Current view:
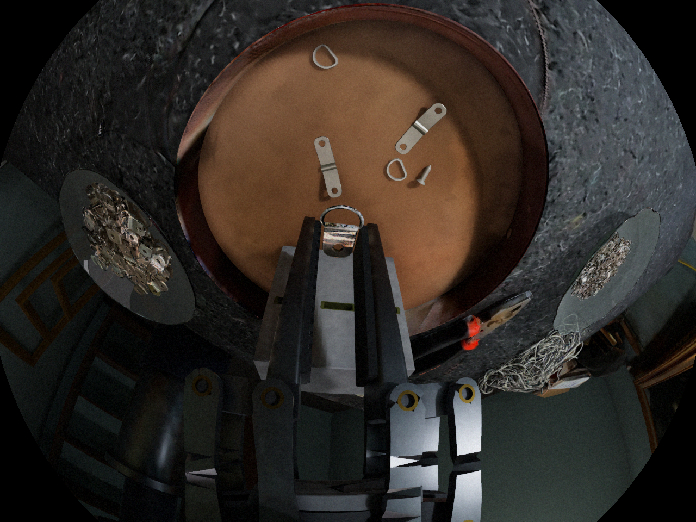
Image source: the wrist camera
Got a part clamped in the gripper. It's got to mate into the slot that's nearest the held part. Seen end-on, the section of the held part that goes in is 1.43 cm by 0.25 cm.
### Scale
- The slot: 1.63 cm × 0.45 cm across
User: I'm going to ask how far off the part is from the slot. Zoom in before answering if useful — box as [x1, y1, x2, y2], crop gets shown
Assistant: [250, 170, 420, 340]
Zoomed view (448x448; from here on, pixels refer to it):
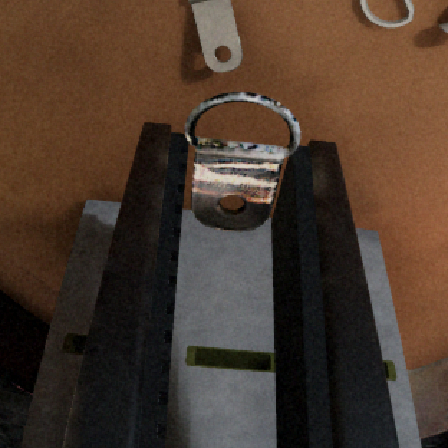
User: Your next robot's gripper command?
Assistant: Tilt the part's tail end 7 degrees to the far side, pivoting on its leading end. Shift the part 0.005 m right and 0.004 m to the near side. Then slide it straight in.
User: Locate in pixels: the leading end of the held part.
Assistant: (227, 229)
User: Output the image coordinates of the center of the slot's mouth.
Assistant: (232, 359)
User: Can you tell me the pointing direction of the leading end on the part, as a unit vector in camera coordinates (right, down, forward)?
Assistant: [-0.14, 0.66, 0.74]
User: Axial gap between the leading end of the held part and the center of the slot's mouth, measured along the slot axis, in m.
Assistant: 0.032 m
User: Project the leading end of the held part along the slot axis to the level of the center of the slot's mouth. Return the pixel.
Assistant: (210, 342)
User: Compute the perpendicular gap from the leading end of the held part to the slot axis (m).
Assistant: 0.006 m
